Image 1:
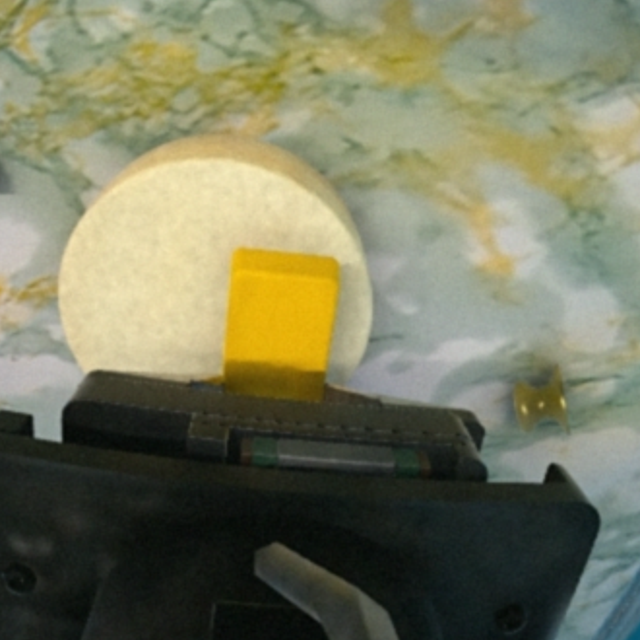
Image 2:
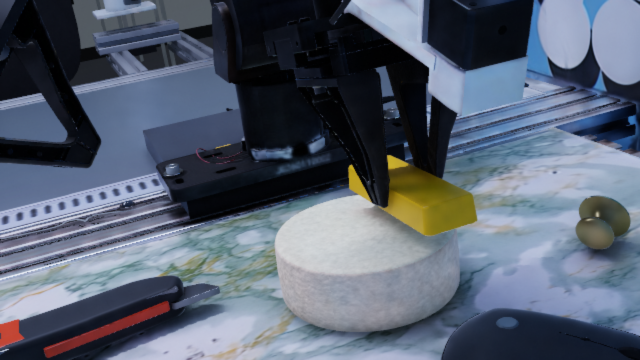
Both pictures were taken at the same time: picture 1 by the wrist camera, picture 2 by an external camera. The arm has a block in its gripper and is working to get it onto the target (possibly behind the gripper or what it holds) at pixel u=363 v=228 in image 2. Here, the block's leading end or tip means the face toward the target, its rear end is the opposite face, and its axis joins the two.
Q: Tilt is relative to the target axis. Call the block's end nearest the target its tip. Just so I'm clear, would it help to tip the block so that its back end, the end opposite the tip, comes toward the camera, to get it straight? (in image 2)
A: Yes
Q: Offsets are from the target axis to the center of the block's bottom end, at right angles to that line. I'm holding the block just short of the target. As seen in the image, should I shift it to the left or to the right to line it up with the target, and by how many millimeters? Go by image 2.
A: To the left, 25.3 mm
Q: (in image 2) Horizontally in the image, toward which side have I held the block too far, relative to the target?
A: The right.
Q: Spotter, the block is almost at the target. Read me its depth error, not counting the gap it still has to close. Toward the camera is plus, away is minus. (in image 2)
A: +6.2 mm
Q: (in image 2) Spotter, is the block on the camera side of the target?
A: Yes
